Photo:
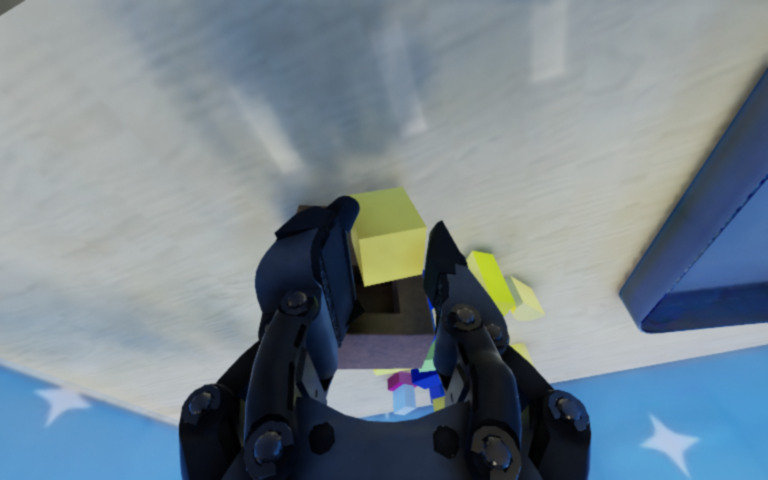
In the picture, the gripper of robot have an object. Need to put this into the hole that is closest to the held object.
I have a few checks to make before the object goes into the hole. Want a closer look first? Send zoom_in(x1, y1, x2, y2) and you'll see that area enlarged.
zoom_in(300, 200, 450, 350)
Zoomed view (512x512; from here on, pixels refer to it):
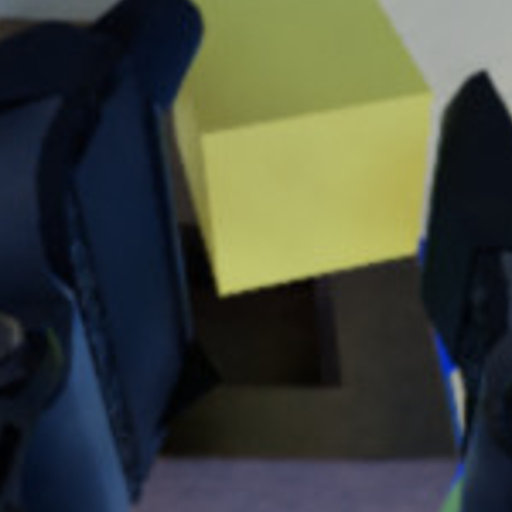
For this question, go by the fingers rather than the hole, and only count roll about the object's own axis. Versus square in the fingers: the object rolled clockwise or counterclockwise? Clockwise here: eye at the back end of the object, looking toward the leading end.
Counterclockwise
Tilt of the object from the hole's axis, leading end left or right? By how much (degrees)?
7° right
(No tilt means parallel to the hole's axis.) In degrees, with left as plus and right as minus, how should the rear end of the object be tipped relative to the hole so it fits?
-7°
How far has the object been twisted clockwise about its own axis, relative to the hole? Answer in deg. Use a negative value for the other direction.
-12
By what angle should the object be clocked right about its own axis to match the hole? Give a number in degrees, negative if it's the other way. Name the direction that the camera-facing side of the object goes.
-12
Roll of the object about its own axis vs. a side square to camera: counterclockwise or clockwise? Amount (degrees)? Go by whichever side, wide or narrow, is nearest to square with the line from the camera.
14° counterclockwise
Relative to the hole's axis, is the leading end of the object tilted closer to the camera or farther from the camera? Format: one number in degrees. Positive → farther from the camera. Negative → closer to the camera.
1
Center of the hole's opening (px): (245, 299)
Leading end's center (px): (289, 192)
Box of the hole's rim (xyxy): [150, 222, 342, 387]
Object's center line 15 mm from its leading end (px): (287, 114)
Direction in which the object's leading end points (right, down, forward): [0.02, 0.74, 0.67]
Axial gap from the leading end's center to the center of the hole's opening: 24 mm
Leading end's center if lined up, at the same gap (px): (257, 192)
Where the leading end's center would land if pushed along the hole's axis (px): (274, 299)
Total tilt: 7°
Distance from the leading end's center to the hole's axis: 5 mm
